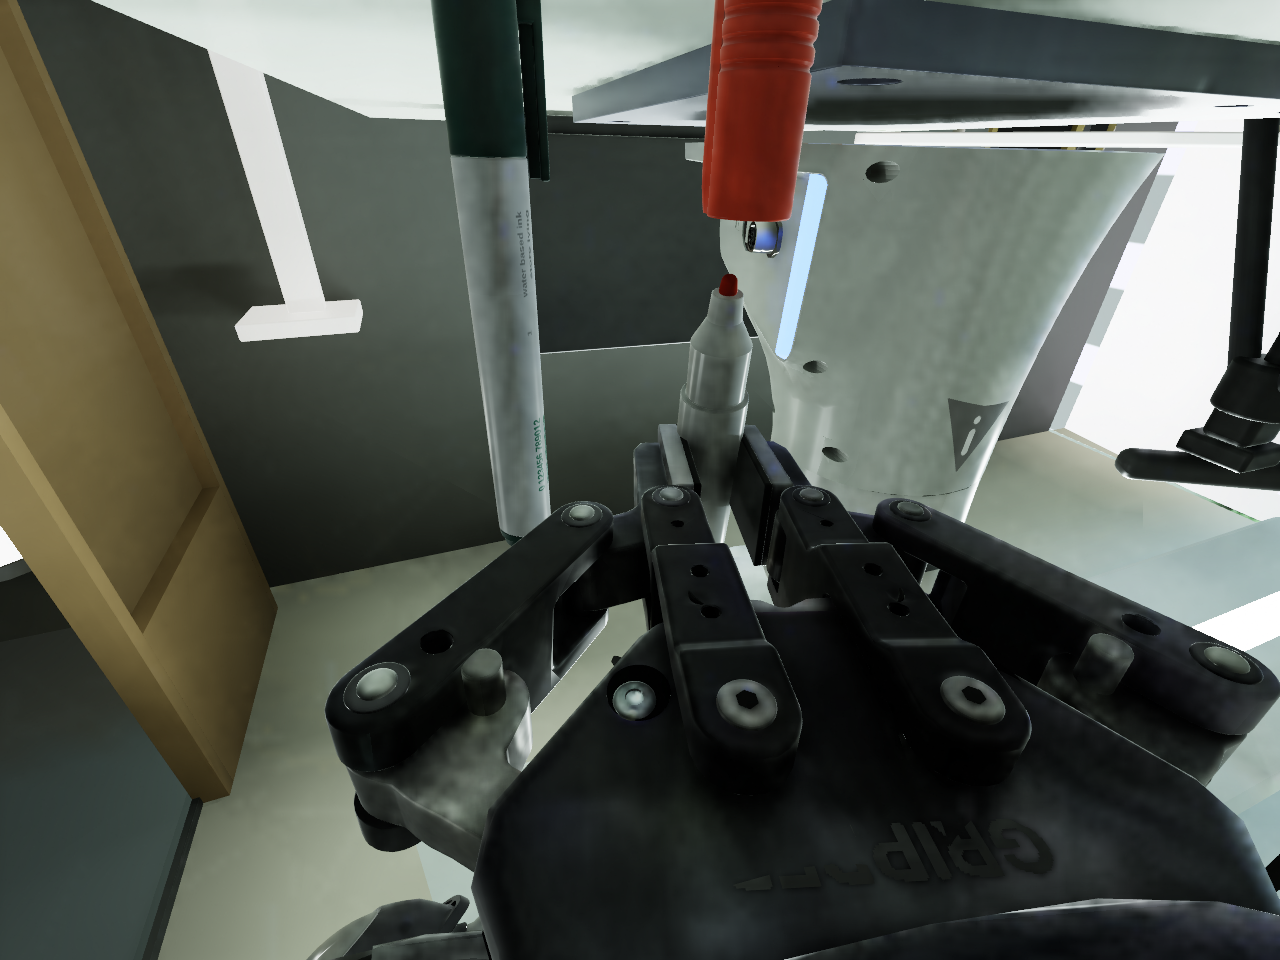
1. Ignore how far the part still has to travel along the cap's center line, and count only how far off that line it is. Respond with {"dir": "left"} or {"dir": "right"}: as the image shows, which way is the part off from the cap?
{"dir": "left"}
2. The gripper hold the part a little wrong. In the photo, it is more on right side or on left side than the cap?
Left side
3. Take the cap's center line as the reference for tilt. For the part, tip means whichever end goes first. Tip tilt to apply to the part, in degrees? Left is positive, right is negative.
+3°
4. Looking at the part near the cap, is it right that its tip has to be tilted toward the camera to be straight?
No
